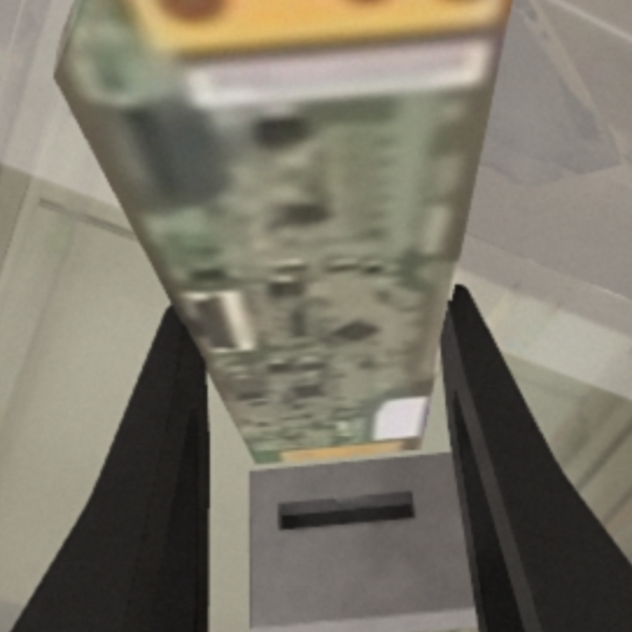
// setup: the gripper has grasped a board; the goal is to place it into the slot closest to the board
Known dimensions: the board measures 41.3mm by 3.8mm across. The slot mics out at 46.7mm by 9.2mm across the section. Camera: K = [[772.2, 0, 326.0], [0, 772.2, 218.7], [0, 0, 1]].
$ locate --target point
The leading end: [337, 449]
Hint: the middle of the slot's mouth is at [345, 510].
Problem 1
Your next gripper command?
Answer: Tilt the board's back end 7.8° away from the viewer, pivoting on its leading end. Move the board 10.8 mm away from the viewer. Then slide it straight in.
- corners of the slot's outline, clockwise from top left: [277, 503], [411, 490], [415, 517], [278, 530]
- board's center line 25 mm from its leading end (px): [333, 422]
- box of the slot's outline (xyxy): [277, 490, 415, 530]
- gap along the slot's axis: 82.1 mm
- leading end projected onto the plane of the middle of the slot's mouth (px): [351, 542]
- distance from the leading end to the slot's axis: 10.8 mm
